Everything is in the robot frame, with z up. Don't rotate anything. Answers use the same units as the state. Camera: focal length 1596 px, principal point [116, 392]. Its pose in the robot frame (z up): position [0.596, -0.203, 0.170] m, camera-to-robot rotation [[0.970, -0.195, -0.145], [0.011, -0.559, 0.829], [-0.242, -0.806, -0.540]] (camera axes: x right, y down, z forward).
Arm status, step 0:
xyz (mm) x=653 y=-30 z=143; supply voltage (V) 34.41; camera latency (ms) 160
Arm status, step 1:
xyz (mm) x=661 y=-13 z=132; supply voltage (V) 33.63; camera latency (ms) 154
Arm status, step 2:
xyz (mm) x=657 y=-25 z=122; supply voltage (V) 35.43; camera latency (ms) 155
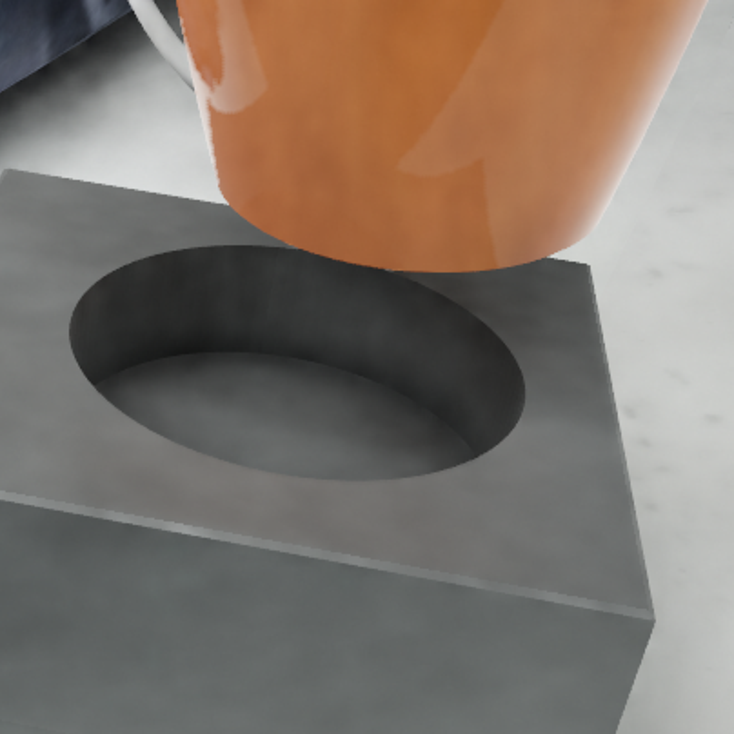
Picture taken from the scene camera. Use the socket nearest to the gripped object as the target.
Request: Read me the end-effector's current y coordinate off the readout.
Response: -25
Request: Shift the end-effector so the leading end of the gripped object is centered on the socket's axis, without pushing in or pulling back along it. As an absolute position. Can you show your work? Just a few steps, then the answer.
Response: Now at x=657 y=-25 z=122
Move by x=-11 y=-9 z=4
x: 657 - 11 = 646
y: -25 - 9 = -34
z: 122 + 4 = 126
Answer: x=646 y=-34 z=126
